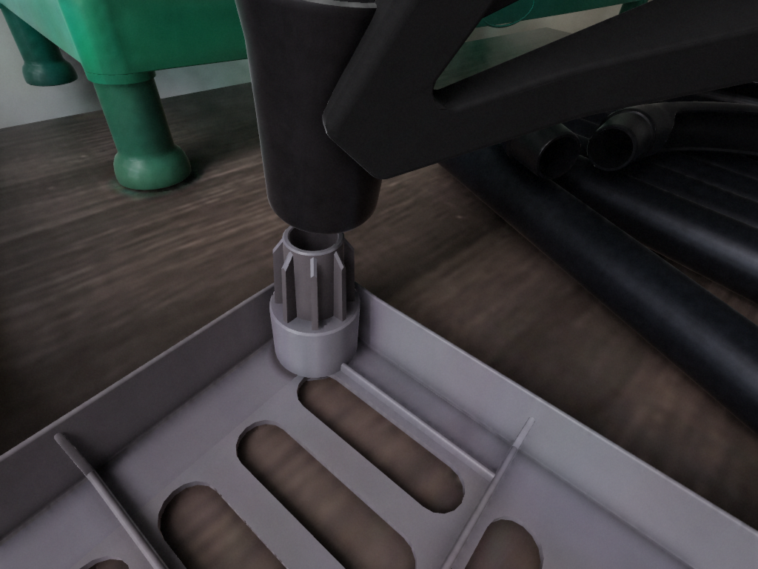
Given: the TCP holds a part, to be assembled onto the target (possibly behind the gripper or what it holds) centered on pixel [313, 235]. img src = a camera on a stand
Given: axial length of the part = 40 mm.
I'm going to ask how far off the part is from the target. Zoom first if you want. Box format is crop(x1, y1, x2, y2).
crop(120, 20, 490, 390)
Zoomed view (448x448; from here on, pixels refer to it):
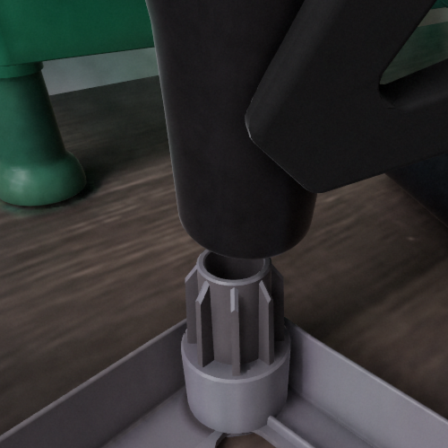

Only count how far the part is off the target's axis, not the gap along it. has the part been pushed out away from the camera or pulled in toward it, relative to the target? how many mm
pulled in toward the camera, 2.7 mm

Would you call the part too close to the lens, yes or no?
Yes

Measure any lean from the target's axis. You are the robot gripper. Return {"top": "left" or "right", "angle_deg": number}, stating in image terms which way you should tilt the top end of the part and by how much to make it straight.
{"top": "left", "angle_deg": 3}

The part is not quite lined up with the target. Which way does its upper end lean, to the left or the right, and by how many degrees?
To the right, 3°

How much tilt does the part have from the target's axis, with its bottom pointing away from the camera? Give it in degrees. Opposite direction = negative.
7

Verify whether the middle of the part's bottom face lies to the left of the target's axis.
No
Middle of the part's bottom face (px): (246,218)
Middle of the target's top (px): (234,260)
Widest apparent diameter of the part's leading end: 131 px
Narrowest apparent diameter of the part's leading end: 83 px
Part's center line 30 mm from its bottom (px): (253,33)
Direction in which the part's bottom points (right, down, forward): [-0.13, 0.64, 0.76]
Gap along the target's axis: 10.9 mm
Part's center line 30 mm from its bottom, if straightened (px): (241,23)
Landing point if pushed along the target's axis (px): (247,268)
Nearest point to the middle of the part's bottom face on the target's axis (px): (231,210)
